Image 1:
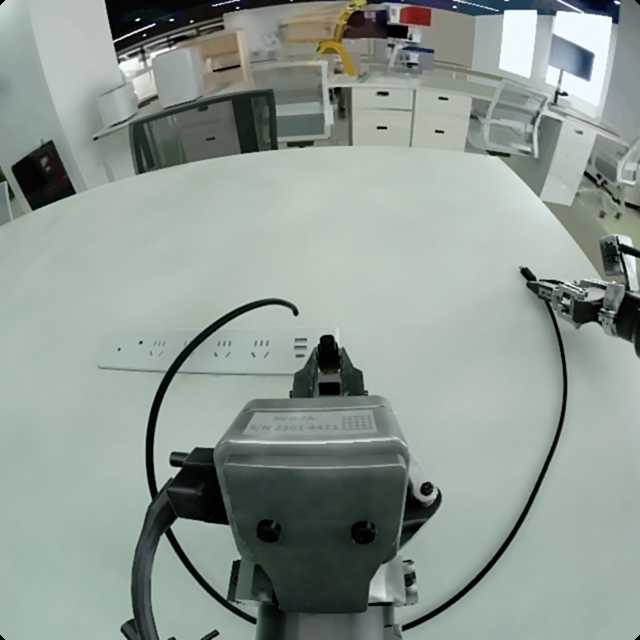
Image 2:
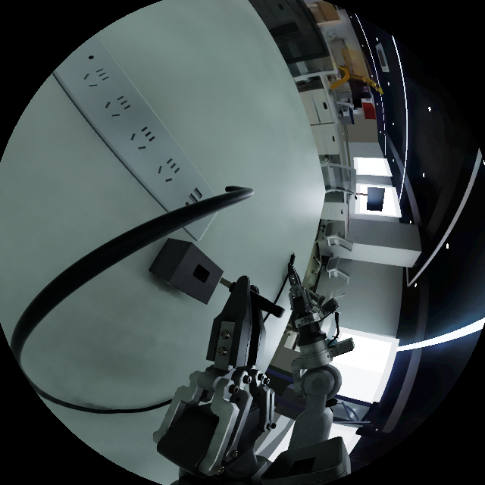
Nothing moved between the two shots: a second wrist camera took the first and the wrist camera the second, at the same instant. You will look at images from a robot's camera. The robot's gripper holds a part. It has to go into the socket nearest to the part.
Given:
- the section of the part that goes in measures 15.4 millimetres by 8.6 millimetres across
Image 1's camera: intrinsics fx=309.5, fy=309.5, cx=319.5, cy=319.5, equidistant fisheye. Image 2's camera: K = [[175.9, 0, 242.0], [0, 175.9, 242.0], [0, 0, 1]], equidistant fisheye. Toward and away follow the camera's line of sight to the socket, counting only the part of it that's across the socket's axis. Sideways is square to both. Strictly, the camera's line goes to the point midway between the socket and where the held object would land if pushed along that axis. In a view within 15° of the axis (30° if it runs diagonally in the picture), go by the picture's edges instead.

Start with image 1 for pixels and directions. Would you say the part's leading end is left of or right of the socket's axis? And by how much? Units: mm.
1.6 mm right
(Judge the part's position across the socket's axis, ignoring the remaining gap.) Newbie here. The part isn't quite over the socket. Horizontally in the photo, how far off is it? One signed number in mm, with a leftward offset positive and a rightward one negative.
-1.6 mm
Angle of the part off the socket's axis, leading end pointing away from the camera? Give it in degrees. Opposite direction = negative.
9
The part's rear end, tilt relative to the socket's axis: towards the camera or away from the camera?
Towards
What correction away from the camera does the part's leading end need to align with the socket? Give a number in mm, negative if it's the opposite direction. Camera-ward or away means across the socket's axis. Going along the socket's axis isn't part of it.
-0.1
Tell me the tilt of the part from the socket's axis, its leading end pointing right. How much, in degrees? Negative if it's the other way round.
1
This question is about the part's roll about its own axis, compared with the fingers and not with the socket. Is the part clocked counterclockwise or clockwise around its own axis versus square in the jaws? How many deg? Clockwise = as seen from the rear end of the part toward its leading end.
8 degrees counterclockwise
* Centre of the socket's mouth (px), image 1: (329, 388)
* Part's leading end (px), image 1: (330, 372)
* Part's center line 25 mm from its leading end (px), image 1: (328, 359)
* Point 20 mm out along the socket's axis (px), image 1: (328, 376)
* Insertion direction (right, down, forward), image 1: [0.06, 0.63, 0.77]
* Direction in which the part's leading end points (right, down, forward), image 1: [0.06, 0.49, 0.87]
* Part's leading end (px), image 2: (224, 282)
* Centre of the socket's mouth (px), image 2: (201, 273)
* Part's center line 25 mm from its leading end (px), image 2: (248, 295)
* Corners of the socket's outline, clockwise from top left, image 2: (198, 263), (210, 272), (204, 283), (192, 274)
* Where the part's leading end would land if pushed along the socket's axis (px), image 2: (202, 274)
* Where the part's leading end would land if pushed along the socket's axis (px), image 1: (331, 388)
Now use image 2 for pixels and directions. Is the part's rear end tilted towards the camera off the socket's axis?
Yes
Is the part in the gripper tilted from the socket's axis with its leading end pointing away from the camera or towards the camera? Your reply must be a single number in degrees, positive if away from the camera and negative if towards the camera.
2
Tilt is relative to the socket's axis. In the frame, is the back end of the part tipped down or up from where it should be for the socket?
down
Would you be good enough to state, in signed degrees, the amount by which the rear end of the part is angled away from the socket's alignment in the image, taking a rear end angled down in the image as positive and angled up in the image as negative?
+9°
